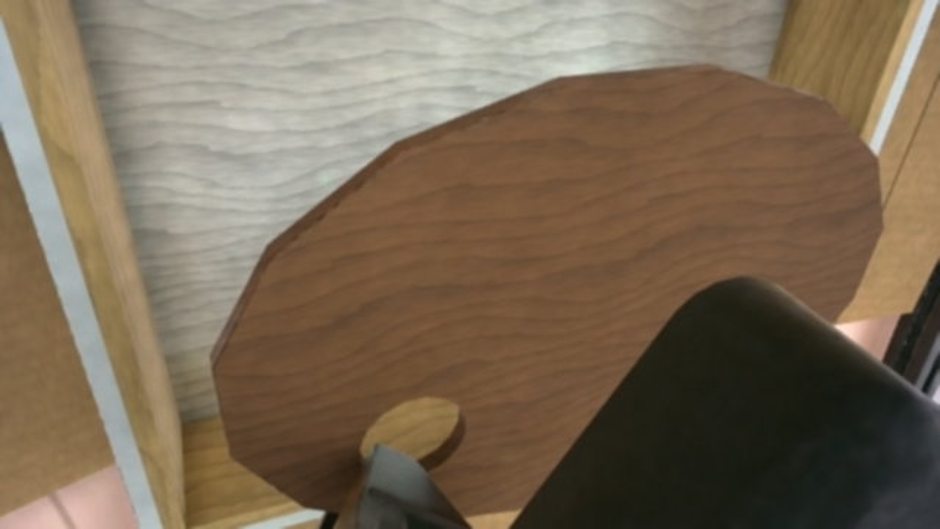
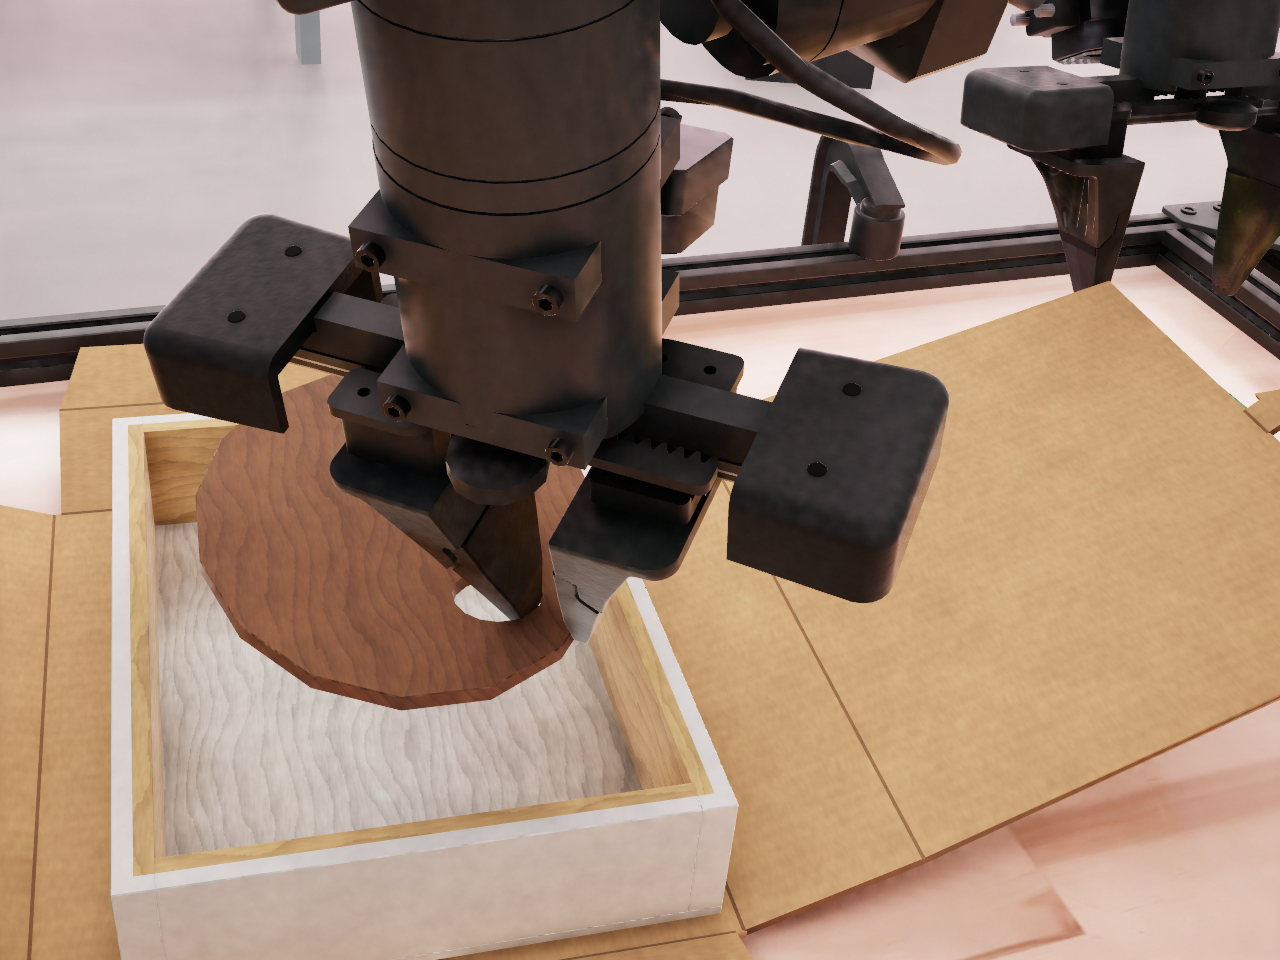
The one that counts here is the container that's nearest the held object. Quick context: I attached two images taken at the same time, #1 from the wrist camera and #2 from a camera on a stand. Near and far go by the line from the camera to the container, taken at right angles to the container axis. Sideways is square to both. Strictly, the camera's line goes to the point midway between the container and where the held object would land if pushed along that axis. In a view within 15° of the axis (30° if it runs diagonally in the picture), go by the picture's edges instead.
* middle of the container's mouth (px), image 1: [543, 250]
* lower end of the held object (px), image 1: [592, 315]
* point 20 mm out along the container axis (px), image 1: [582, 296]
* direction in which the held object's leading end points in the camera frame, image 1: [-0.38, -0.52, 0.77]
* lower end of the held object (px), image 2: [400, 521]
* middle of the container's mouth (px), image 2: [384, 585]
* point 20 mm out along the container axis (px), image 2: [383, 531]
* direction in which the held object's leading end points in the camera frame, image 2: [-0.08, 0.83, 0.55]
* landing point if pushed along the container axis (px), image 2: [401, 578]
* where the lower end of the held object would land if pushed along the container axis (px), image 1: [551, 267]

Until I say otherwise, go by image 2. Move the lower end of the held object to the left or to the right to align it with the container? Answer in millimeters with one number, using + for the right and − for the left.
-5.0

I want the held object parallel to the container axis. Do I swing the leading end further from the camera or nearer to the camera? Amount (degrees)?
further, 1°

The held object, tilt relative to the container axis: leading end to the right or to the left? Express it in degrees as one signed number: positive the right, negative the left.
0

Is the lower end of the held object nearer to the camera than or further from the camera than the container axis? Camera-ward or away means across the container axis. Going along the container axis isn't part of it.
further

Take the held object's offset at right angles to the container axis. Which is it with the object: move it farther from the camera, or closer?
Move it closer to the camera, 3.6 mm.
